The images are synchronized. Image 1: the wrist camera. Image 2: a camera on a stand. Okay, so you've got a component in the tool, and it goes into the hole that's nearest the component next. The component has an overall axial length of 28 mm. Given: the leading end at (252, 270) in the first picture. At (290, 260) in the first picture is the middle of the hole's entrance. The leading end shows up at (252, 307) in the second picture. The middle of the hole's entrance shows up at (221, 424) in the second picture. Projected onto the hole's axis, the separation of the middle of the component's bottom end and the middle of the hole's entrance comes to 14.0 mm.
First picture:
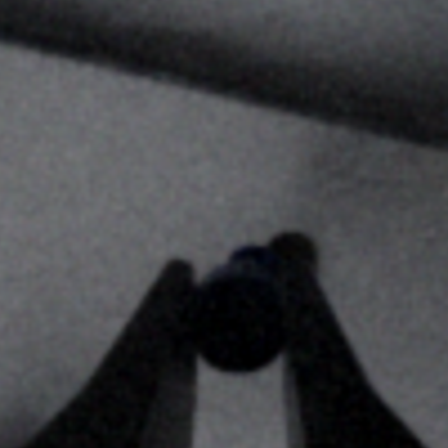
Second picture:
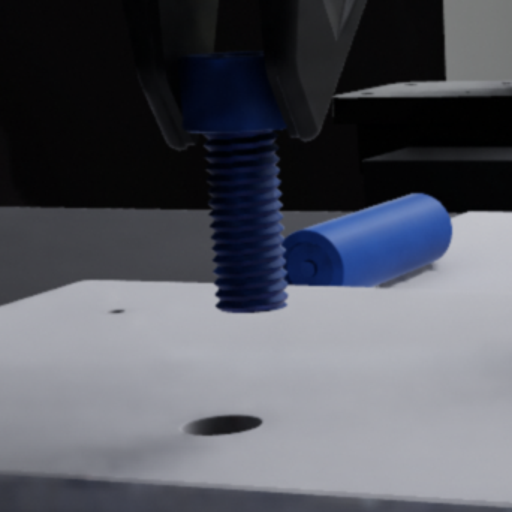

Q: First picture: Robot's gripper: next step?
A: Shift the component 5.2 mm right and 1.4 mm down in the image. Then push it straight in.
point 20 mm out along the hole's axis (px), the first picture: (287, 290)
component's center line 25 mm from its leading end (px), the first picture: (239, 318)
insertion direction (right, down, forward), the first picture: [0.09, -0.22, 0.97]
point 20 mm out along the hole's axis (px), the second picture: (207, 253)
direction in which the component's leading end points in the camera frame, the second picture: [0.03, 0.98, 0.20]
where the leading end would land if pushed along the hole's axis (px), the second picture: (262, 427)
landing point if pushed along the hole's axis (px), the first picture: (258, 251)
